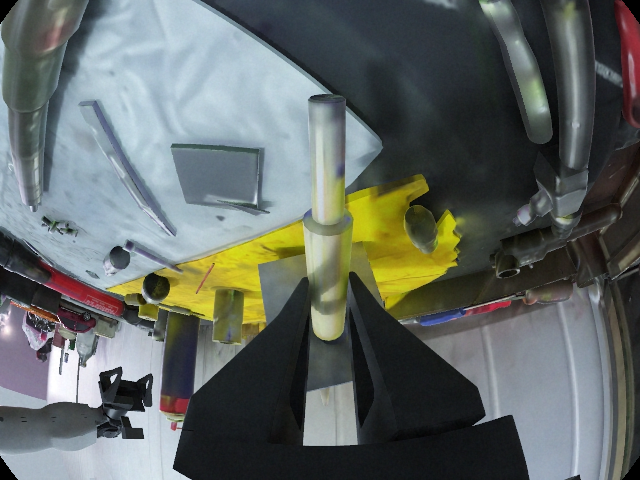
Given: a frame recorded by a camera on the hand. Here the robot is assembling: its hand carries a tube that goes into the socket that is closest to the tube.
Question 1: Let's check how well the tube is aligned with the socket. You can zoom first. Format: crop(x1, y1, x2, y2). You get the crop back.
crop(270, 250, 380, 360)
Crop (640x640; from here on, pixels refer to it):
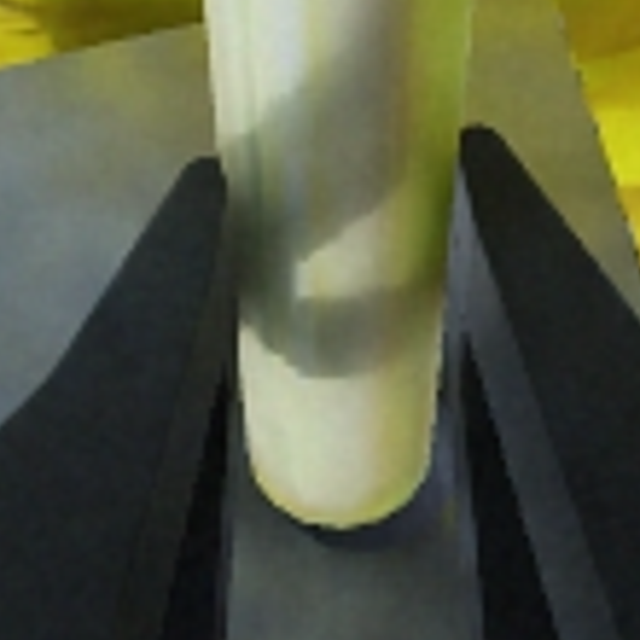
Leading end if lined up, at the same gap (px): [362, 449]
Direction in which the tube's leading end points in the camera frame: [0.02, 0.73, 0.69]
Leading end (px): [340, 449]
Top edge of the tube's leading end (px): [339, 372]
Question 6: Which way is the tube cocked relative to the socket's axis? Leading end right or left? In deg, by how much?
Left, 1.1°
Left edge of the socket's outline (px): [263, 457]
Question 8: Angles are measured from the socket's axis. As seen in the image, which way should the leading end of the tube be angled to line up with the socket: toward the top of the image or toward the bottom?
top
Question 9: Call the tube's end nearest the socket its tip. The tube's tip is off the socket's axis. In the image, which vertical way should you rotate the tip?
Up
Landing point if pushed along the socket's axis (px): [340, 456]
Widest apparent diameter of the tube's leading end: 182 px
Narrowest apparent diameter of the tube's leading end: 156 px
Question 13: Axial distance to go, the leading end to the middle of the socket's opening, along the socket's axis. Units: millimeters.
Unclear when looking along the axis: about 0 to 9 mm. A look from the side would help.
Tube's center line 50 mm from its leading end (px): [340, 115]
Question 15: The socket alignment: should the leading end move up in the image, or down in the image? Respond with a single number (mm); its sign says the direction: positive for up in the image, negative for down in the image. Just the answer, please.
0
